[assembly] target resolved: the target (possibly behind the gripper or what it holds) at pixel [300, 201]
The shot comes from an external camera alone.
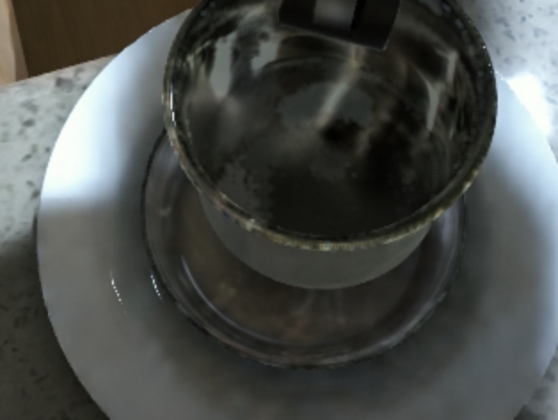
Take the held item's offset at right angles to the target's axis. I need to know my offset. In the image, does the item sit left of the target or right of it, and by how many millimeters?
Right of it, 5.3 mm
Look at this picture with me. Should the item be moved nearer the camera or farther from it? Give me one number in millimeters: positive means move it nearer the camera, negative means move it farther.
+3.6 mm
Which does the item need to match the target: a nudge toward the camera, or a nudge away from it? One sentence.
It needs a nudge toward the camera.
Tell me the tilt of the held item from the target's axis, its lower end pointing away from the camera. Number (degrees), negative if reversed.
1
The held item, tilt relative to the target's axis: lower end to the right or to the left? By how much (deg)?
0 deg
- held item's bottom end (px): (317, 169)
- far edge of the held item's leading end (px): (327, 61)
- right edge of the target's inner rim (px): (462, 221)
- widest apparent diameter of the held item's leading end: 242 px
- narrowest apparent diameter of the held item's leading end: 226 px
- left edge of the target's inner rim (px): (147, 183)
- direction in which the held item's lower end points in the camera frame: [0.12, 0.41, 0.91]
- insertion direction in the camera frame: [0.11, 0.42, 0.90]
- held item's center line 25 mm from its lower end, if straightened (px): (320, 145)
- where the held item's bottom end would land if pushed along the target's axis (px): (314, 195)
